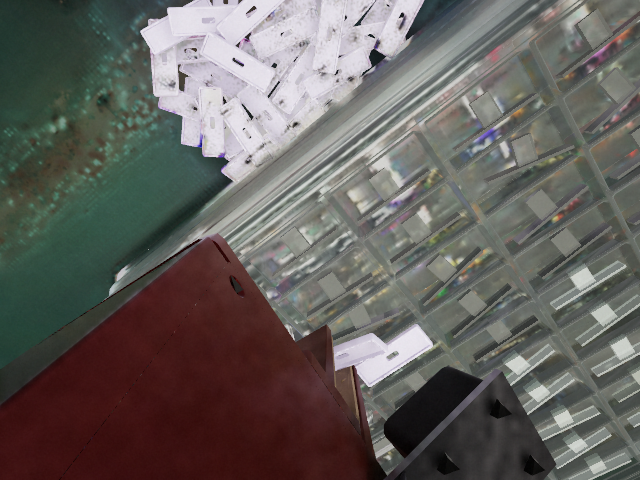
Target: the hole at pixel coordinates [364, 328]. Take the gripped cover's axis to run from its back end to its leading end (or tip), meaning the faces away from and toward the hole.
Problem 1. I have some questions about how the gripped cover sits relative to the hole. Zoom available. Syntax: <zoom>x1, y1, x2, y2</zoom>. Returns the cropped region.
<zoom>210, 190, 500, 480</zoom>
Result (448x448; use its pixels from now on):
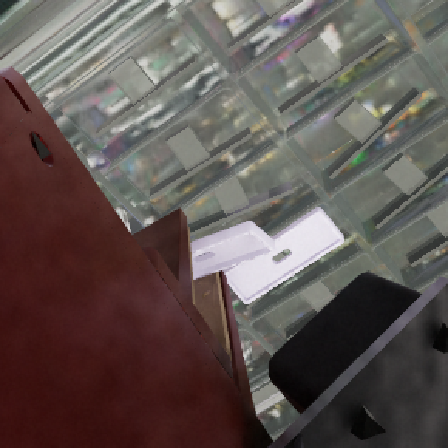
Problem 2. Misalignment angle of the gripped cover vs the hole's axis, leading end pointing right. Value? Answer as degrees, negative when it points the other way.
9
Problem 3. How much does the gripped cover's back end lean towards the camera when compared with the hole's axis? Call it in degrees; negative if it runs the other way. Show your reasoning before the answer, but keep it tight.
If it were straight, the gripped cover would be seen about 39° from end-on
It's seen about 60° from end-on
Its back end leans 60 - 39 = 21° away from the camera, so its leading end points towards the camera
Answer: -21
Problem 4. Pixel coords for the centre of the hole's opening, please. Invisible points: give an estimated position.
(238, 214)
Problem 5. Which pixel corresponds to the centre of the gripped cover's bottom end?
(203, 251)
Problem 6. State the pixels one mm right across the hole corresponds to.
3.6
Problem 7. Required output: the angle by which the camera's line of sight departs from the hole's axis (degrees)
36°
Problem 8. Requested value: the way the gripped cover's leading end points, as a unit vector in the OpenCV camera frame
[0.03, -0.71, 0.71]
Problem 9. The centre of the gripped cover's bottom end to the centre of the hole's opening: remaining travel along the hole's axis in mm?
14.4 mm
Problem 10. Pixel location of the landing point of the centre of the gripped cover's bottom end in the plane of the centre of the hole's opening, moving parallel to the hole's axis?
(198, 218)
